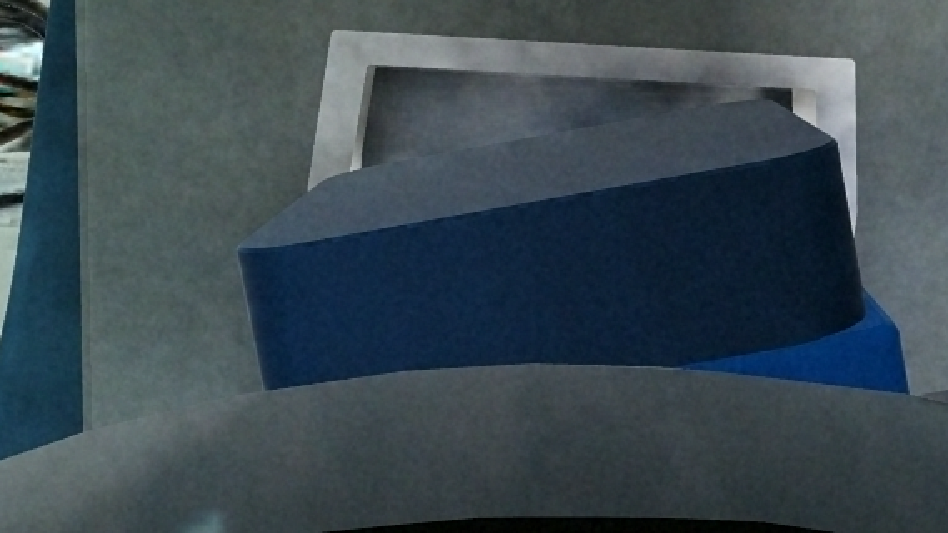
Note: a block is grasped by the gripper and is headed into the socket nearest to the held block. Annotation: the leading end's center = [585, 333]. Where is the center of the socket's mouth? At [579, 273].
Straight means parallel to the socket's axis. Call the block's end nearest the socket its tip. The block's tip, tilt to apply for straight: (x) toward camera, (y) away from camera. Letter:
x
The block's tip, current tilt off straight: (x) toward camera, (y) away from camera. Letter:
y
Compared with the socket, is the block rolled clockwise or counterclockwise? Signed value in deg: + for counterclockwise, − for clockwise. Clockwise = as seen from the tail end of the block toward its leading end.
14
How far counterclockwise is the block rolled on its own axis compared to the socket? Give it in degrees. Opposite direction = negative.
14
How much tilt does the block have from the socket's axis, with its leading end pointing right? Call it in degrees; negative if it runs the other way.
1
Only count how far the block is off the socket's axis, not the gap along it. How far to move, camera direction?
5 mm toward the camera.
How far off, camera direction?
5 mm too far from the camera.
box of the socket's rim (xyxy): [338, 63, 833, 466]
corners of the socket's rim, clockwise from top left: [349, 63], [833, 90], [790, 466], [338, 446]
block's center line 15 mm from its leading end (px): [585, 362]
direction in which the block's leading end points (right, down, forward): [0.01, -0.05, 1.00]
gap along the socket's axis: 10 mm
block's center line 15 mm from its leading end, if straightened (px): [589, 384]
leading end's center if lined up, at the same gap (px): [581, 302]
